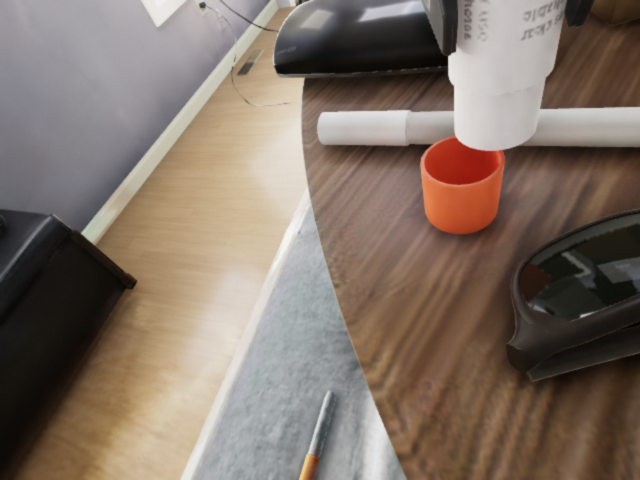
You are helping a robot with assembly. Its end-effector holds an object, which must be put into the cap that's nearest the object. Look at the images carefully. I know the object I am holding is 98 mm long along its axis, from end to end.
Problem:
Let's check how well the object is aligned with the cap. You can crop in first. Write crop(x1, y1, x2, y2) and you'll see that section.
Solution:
crop(360, 0, 640, 280)
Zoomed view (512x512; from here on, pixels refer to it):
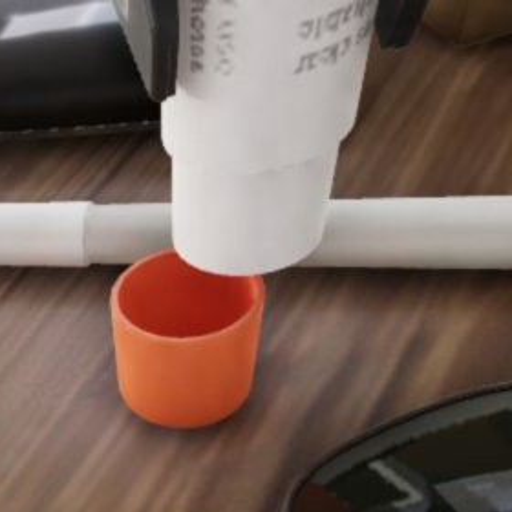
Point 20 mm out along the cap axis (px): [186, 197]
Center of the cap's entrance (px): [184, 291]
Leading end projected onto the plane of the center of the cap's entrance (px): [241, 273]
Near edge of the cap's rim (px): [180, 338]

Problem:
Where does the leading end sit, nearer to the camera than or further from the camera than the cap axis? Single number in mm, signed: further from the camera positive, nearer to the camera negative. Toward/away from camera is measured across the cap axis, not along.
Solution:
4.5
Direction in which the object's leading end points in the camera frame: [0.27, 0.63, 0.73]
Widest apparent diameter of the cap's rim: 140 px
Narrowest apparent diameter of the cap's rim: 87 px

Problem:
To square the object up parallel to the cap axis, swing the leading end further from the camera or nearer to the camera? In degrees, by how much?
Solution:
Further, 1°
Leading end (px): [245, 231]

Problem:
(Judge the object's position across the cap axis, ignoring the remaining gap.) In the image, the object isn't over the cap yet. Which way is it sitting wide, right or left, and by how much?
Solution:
Right, 9.4 mm
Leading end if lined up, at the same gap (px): [185, 251]
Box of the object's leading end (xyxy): [173, 192, 323, 275]
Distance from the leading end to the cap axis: 10.4 mm
